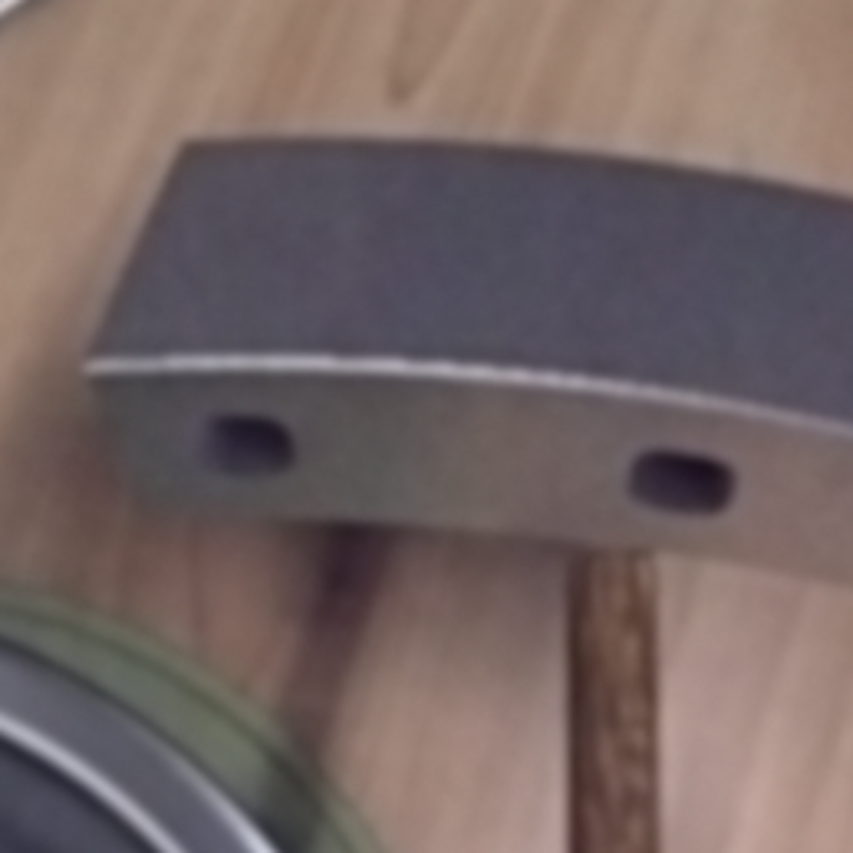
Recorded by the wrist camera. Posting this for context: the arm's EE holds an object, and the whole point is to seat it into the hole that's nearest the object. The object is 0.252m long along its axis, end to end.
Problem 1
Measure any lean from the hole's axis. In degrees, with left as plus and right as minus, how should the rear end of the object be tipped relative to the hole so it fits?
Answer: +7°
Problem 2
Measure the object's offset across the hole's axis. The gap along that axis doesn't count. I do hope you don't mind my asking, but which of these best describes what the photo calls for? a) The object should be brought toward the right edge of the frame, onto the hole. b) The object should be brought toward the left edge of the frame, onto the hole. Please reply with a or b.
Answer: a
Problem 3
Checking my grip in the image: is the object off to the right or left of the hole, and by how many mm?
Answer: Left, 4.7 mm
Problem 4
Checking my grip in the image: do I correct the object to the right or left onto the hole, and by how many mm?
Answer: Right, 4.7 mm
